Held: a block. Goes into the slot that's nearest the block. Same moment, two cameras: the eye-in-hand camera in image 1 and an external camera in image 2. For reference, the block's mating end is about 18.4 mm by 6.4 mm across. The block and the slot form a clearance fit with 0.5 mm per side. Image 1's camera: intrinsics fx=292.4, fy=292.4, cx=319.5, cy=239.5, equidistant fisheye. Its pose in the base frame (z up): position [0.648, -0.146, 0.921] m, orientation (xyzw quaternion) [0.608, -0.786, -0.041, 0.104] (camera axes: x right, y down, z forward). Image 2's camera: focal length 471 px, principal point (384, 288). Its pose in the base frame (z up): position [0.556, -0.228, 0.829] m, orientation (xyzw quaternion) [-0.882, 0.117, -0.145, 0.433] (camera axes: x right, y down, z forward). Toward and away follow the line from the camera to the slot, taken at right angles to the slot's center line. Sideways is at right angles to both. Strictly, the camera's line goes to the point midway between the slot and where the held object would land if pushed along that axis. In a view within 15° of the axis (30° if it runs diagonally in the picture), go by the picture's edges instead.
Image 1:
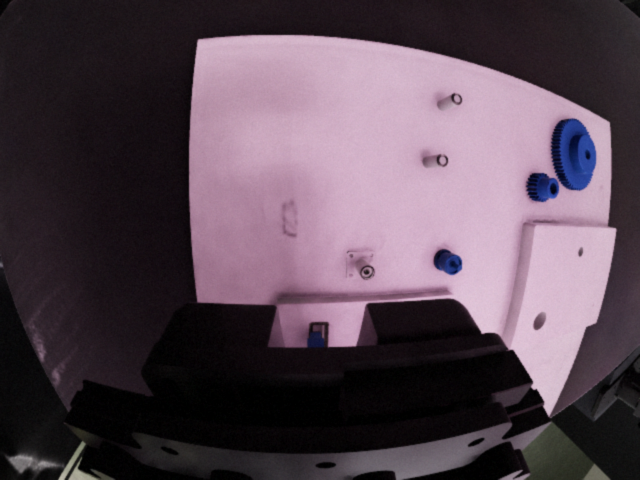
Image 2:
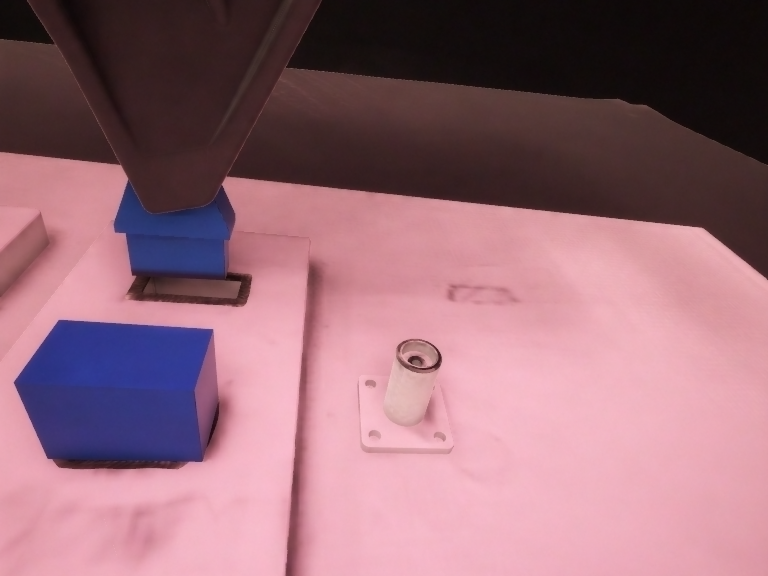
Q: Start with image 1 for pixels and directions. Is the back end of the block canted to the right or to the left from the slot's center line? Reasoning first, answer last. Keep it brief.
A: Leading end at (315, 344)
10 mm back along its center line: (316, 353)
If it were straight, that would be at (317, 353)
The difference has a component of 1.5 px to the left
At about 1.72 px/mm, that's 1.5 / 1.72 = 0.9 mm
Its back end leans asin(0.9 / 10) = 5° that way, so its leading end points to the right
So: Left
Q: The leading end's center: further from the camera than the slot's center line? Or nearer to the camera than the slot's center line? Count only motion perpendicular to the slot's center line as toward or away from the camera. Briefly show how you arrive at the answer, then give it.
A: Image 1: leading end at (315, 344), slot at (318, 338)
Image 2: leading end at (182, 270), slot at (193, 285)
Let g be the gap along the axis, d the offset away from image 1's camera, and s the offset to the right in image 1
s ≈ -2.3 mm
In image 1 it looks 3.0 mm out along the axis: 0.51 g + 0.86 d + 0.01 s = 3.0
In image 2 it looks 3.4 mm out along the axis: 0.8 g + 0.06 d - 0.59 s = 3.4
Solving: g = 2.4 mm, d = 2.1 mm
So: Further
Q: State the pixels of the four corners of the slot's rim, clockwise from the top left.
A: (312, 325), (324, 324), (324, 351), (312, 352)
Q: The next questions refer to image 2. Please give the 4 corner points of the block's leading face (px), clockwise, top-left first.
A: (140, 260), (229, 265), (225, 280), (131, 275)
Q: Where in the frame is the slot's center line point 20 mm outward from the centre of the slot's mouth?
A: (185, 201)
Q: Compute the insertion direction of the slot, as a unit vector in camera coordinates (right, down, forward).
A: [-0.16, 0.80, 0.58]
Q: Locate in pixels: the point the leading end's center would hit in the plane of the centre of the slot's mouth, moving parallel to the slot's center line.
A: (183, 279)
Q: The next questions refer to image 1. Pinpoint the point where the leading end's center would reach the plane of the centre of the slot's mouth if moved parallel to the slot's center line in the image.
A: (315, 342)
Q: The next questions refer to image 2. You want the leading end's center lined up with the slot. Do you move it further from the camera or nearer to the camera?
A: Nearer
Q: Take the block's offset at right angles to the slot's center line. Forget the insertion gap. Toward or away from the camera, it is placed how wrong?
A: Too far away from the camera
